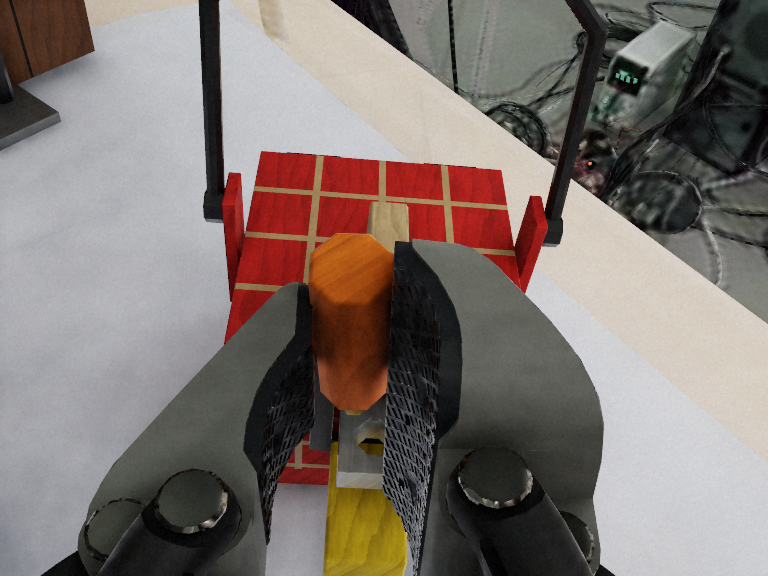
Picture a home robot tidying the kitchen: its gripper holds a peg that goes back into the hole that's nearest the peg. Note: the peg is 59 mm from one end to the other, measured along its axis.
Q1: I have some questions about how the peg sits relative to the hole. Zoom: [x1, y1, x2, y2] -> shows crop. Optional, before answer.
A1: [280, 260, 510, 490]
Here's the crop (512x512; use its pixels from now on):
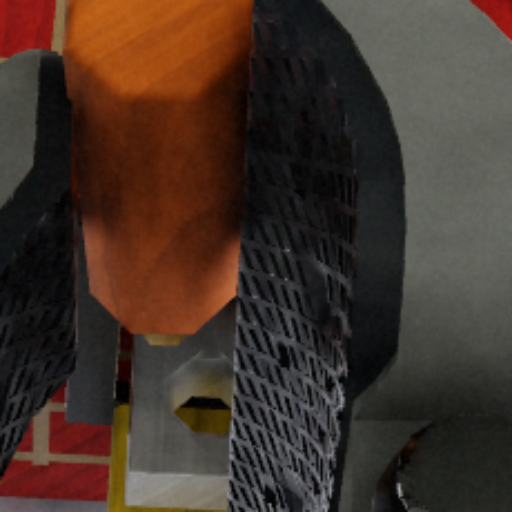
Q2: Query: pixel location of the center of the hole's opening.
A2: (210, 396)
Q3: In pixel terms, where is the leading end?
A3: (165, 330)
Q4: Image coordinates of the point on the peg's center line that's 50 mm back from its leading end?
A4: (161, 78)
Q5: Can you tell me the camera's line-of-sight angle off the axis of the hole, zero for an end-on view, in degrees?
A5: 32 deg
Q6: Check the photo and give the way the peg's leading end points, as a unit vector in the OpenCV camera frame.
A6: [-0.03, 0.51, 0.86]
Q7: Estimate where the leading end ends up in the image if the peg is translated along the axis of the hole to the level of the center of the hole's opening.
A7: (159, 379)
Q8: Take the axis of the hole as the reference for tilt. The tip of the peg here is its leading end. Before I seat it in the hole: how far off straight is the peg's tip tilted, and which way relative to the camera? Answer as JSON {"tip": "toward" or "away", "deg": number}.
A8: {"tip": "away", "deg": 13}
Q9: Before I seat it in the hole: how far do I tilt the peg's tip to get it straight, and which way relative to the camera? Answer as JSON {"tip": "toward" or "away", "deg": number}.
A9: {"tip": "toward", "deg": 13}
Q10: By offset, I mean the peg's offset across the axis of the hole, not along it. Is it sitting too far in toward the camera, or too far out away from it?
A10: Too far out away from it
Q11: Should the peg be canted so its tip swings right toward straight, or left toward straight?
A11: Left
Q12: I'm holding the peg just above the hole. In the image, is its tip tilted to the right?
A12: Yes
